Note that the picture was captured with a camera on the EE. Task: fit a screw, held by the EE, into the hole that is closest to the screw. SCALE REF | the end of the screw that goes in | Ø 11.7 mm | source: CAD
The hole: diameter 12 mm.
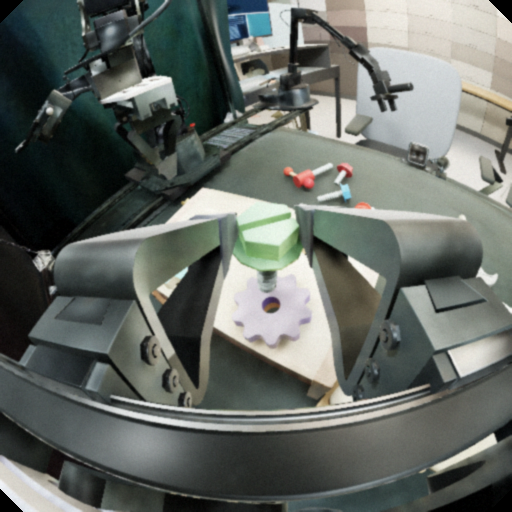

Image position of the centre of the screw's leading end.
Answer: [266, 285]

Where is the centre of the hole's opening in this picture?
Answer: [271, 304]

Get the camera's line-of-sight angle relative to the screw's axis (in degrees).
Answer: 28°

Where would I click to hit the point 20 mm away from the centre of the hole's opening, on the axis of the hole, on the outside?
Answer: [266, 289]

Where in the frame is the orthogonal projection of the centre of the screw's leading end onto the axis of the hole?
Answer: [269, 298]

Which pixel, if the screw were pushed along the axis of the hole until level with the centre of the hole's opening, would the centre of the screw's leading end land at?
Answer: [268, 292]

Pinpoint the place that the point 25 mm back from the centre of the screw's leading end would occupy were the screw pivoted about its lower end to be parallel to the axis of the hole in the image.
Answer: [259, 262]

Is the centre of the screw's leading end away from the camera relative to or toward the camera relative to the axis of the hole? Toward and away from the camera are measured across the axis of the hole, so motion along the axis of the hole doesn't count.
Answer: Away

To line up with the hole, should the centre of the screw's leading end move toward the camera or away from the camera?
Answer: Toward

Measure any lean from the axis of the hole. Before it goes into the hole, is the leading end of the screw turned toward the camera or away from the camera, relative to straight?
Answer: away

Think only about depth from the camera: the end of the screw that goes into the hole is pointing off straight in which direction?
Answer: Away from the camera

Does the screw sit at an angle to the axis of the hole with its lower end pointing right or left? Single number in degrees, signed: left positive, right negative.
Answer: +7

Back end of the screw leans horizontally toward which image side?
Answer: Right
